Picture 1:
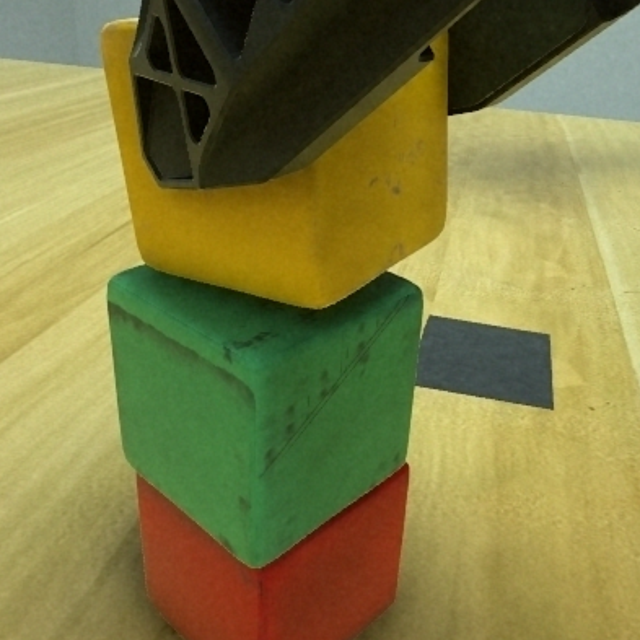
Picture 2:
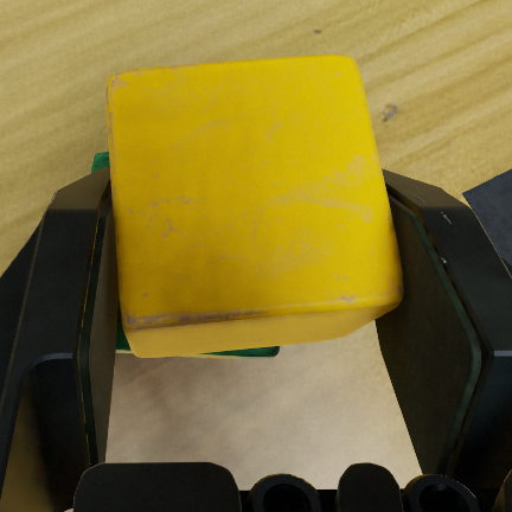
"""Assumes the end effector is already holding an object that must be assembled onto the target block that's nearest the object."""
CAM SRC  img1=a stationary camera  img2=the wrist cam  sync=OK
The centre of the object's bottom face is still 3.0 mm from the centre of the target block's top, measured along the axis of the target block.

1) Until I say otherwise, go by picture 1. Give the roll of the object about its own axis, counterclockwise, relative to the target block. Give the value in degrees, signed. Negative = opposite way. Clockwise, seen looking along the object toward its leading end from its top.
8

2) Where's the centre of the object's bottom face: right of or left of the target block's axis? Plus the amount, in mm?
5 mm right

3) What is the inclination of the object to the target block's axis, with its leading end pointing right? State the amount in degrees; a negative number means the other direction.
6

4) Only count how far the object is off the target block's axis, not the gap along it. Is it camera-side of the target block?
No.

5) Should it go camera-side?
Yes.

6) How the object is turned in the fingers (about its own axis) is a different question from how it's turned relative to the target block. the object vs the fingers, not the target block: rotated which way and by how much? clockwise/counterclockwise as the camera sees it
counterclockwise, 5°

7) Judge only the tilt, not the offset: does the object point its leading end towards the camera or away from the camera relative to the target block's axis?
towards

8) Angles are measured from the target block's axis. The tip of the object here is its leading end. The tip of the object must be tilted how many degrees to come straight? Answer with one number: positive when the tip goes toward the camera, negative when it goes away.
-2°
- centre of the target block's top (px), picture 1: (268, 279)
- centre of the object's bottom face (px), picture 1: (299, 250)
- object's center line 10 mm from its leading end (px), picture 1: (294, 197)
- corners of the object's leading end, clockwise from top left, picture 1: (136, 268), (284, 206), (450, 234), (321, 317)
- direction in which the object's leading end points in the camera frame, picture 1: [0.04, 0.91, 0.40]
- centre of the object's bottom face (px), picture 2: (226, 246)
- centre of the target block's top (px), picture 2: (184, 249)
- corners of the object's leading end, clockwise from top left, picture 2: (117, 160), (309, 144), (344, 340), (132, 360)
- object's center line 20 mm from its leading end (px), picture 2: (235, 217)
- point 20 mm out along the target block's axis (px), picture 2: (193, 232)
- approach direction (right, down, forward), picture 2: [-0.06, 0.27, 0.96]
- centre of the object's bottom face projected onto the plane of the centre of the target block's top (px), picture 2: (224, 248)
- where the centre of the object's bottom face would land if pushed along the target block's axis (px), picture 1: (299, 266)
